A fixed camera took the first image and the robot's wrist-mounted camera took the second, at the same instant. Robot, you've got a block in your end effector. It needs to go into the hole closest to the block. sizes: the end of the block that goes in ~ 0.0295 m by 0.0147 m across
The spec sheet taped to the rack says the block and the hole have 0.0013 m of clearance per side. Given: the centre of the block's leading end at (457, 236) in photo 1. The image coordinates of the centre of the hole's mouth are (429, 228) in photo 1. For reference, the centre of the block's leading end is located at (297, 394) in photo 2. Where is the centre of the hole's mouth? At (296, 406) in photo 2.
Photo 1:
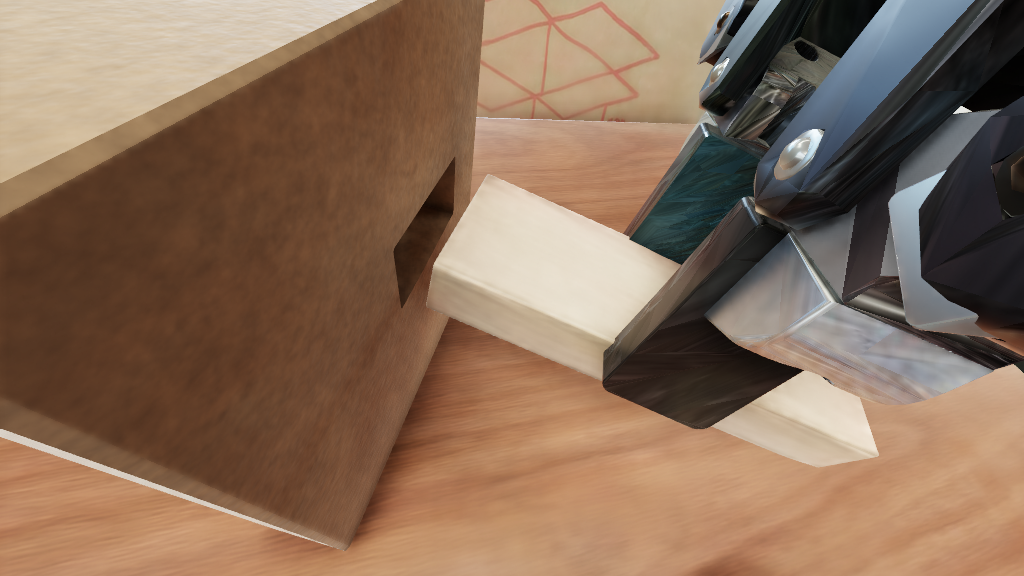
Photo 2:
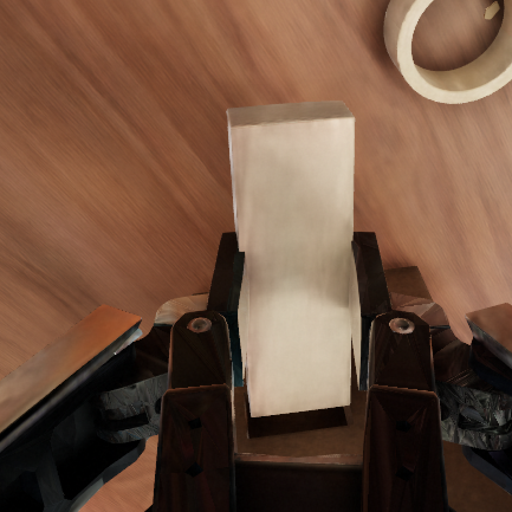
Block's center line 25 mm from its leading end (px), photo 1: (564, 282)
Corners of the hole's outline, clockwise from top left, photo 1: (455, 155), (453, 215), (401, 309), (392, 250)
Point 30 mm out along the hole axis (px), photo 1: (564, 266)
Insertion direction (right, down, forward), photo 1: [-0.96, -0.27, 0.03]
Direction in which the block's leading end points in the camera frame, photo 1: [-0.92, -0.39, -0.06]
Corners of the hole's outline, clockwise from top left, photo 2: (242, 390), (342, 376), (354, 424), (247, 438)
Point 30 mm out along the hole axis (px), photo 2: (291, 339)
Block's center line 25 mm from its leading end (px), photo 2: (294, 327)
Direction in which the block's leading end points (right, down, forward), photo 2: [0.06, 0.91, 0.42]
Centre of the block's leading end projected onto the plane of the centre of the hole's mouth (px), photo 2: (297, 407)
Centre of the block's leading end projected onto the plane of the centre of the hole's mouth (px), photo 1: (429, 229)
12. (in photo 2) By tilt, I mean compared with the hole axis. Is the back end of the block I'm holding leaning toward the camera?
No.
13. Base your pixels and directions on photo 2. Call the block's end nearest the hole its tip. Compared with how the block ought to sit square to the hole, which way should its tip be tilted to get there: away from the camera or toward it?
Away from the camera
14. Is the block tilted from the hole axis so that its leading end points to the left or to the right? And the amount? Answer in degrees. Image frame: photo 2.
1° left
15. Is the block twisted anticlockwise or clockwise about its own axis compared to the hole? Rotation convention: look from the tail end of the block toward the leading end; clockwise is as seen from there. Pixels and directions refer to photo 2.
Anticlockwise
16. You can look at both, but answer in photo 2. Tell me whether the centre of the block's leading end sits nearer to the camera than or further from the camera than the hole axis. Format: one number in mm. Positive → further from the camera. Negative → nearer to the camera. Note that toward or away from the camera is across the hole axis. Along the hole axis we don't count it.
-0.2
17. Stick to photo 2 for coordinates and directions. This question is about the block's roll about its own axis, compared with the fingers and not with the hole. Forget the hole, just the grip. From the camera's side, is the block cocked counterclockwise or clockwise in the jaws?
counterclockwise
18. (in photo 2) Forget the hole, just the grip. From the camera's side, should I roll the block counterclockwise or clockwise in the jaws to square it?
clockwise
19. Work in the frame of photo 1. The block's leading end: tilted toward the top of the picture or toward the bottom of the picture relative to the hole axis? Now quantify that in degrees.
8° up
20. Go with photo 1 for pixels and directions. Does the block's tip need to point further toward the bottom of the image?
Yes
